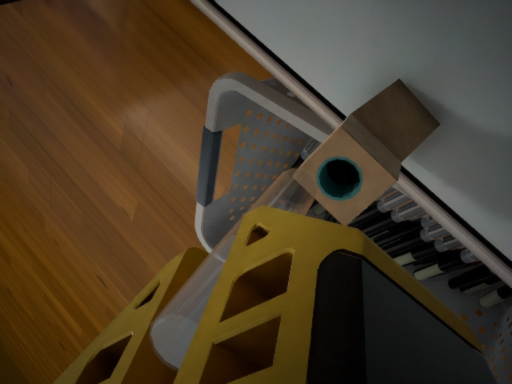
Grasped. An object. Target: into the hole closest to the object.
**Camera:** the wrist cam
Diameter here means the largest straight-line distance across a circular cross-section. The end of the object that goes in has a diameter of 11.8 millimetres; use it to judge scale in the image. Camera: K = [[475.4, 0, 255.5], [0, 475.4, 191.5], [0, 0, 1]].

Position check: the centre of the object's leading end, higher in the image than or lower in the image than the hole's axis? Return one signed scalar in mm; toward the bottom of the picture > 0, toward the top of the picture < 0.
-2.8

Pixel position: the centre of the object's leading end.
(298, 185)

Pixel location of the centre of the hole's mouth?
(339, 178)

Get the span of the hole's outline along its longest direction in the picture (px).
41

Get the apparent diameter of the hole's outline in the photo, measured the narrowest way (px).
38

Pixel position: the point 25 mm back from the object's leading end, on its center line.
(272, 219)

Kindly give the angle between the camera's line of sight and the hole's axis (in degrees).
20

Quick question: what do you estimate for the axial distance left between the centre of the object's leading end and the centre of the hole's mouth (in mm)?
18.0

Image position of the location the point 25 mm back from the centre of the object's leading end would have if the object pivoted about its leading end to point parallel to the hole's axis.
(272, 219)

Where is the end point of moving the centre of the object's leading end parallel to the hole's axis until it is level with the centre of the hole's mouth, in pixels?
(312, 167)

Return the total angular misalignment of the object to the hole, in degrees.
0
